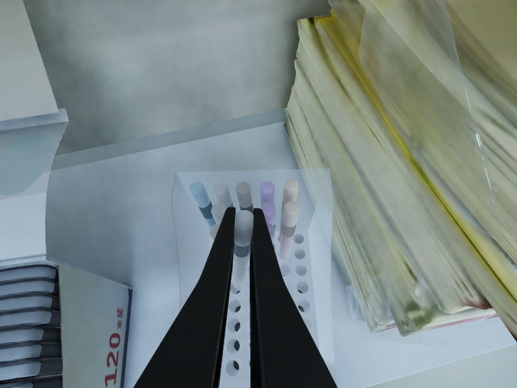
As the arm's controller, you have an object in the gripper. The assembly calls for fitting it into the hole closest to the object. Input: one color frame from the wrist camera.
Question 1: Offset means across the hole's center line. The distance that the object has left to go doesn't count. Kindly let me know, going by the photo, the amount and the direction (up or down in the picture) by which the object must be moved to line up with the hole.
Down, 2.9 mm
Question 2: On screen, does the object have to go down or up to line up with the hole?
Down
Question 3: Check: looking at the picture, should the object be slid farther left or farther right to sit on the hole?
Farther left
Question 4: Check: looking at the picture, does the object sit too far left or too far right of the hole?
Too far right
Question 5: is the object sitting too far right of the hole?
yes
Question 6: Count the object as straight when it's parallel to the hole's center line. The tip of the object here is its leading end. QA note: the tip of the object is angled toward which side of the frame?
Left
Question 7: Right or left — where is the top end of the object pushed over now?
It is pushed over to the right.
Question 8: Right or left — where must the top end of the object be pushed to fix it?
It must be pushed to the left.
